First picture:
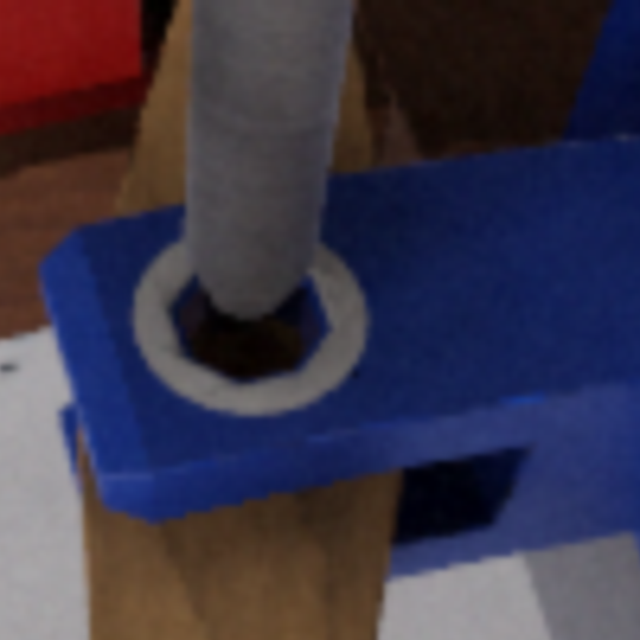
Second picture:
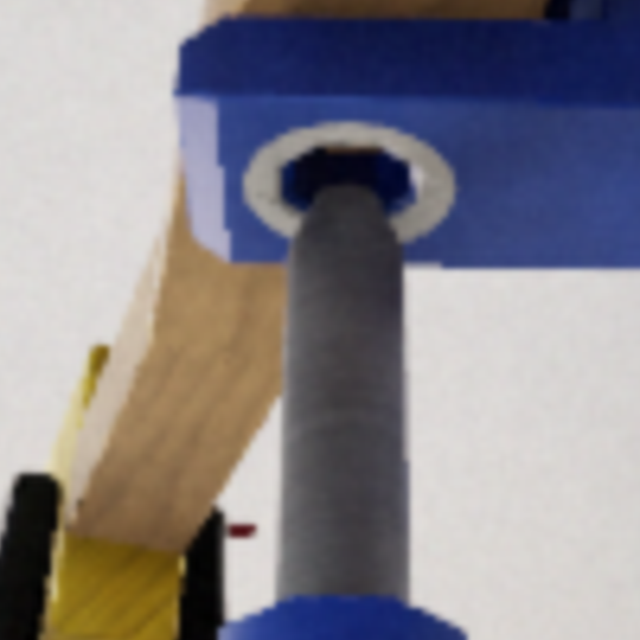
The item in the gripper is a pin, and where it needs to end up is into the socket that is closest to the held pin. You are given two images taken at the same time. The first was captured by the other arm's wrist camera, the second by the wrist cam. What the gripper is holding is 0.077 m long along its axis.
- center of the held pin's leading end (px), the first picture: (245, 292)
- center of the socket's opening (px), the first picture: (249, 315)
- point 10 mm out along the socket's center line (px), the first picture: (259, 232)
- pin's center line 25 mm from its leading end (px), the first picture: (270, 24)
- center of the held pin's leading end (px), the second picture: (346, 202)
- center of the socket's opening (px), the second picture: (348, 188)
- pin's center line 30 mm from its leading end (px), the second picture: (342, 584)
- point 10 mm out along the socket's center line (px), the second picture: (346, 307)
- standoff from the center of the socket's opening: 1.8 mm
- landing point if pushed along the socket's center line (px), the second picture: (346, 182)
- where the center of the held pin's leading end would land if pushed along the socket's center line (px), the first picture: (244, 306)

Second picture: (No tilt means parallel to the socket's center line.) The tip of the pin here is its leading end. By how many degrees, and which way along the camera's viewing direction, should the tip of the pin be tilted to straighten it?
4.1° toward the camera

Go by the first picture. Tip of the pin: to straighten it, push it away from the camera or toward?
Away

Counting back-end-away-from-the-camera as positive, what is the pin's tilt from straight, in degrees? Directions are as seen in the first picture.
4.1 degrees
